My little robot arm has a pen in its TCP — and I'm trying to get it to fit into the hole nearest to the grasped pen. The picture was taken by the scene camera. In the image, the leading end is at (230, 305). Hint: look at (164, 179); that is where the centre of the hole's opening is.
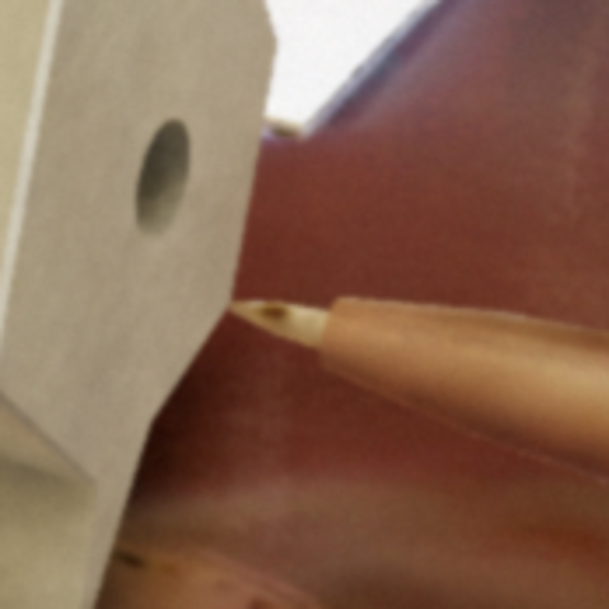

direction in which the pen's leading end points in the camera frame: [-0.91, -0.18, 0.38]
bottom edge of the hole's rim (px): (148, 241)
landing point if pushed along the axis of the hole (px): (140, 282)
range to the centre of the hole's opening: 10.3 cm

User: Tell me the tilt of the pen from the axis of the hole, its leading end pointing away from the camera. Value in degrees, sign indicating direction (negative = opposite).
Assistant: 0.7

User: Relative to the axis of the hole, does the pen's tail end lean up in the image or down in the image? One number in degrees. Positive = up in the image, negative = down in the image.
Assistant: 0.0
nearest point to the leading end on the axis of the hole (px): (254, 200)
